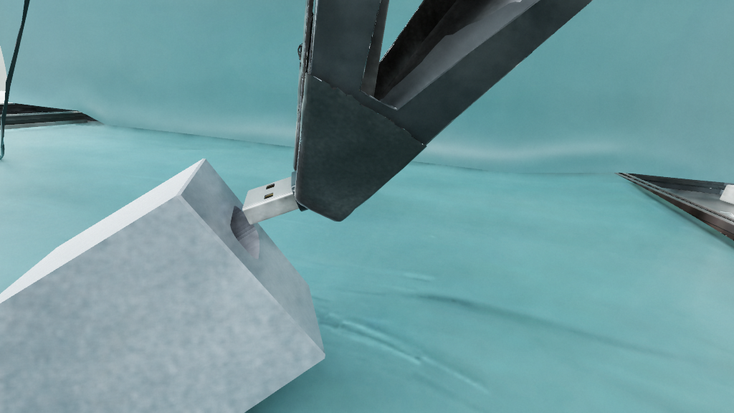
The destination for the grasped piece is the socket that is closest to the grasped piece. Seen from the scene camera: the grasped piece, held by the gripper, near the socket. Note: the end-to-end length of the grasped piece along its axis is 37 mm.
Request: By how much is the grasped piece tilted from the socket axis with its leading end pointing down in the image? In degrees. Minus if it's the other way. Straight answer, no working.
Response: -13.6
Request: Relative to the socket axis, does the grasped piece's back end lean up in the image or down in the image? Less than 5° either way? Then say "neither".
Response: down
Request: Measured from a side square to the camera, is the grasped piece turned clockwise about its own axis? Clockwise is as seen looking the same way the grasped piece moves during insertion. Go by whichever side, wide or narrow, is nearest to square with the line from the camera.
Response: no
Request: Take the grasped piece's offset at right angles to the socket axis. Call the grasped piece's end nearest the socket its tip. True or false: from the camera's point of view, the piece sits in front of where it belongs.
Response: False
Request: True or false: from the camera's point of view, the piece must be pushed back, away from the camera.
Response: False
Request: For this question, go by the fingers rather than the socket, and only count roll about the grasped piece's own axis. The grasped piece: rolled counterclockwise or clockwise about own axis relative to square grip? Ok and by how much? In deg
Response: counterclockwise, 1.2°
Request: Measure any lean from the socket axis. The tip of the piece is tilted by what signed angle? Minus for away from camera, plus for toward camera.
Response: -2.3°
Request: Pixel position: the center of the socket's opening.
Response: x=246, y=231
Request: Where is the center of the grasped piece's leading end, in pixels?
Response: x=249, y=206
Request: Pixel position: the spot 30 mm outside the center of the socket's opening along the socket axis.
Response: x=354, y=162
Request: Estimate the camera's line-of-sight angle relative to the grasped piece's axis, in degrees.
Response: 75.0°
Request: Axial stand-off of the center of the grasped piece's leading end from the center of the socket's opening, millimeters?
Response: 3 mm
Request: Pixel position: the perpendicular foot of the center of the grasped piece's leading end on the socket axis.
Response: x=256, y=224
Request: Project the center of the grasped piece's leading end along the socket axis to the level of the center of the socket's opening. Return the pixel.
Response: x=239, y=213
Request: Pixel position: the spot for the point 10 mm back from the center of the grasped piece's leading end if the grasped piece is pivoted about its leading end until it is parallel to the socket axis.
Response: x=284, y=184
